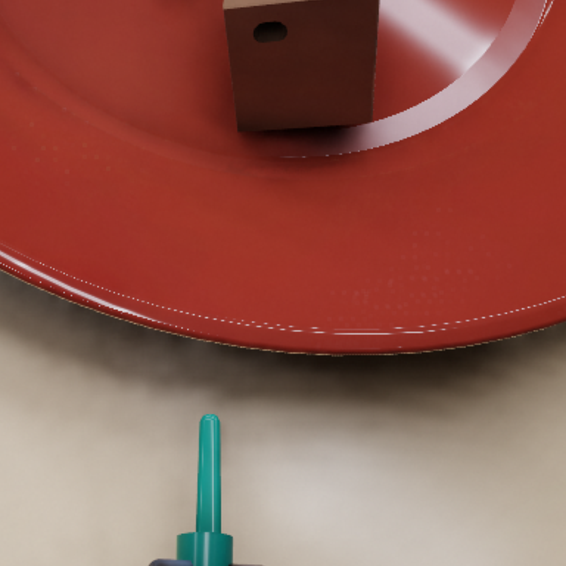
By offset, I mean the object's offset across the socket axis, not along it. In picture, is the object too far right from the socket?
No
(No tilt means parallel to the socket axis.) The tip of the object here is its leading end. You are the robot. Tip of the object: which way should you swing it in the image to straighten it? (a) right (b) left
a
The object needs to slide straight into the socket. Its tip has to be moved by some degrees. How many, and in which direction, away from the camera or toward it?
7.1 degrees, away from the camera.
